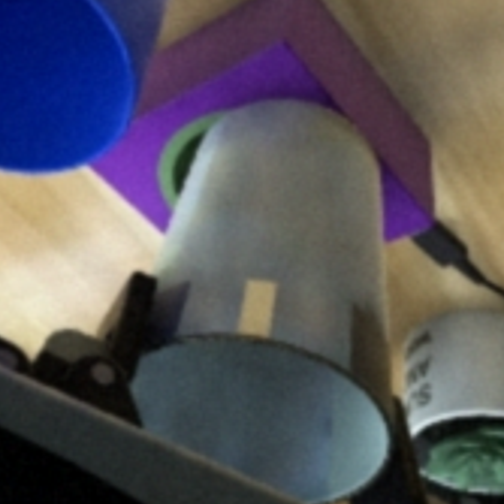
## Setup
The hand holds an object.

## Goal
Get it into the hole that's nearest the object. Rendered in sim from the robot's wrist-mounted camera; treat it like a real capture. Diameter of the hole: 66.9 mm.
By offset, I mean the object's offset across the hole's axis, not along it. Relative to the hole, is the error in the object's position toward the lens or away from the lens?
Toward the lens
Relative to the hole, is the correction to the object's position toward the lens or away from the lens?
Away from the lens
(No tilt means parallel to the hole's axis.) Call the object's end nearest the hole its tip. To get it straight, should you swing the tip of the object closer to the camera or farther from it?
closer
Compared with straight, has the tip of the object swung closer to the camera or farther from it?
farther
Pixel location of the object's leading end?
[288, 170]
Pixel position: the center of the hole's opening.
[260, 189]
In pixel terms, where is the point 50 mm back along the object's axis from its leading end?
[270, 277]
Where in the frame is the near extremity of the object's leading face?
[301, 98]
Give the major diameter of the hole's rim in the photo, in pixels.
179 px
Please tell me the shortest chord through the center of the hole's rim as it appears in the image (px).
124 px
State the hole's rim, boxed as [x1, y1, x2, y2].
[173, 121, 350, 248]
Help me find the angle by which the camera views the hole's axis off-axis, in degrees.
47 deg
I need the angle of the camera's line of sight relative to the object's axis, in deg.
40 deg
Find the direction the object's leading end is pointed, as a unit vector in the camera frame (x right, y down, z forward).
[0.12, -0.52, 0.85]
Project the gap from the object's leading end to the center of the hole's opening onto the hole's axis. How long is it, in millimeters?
3 mm
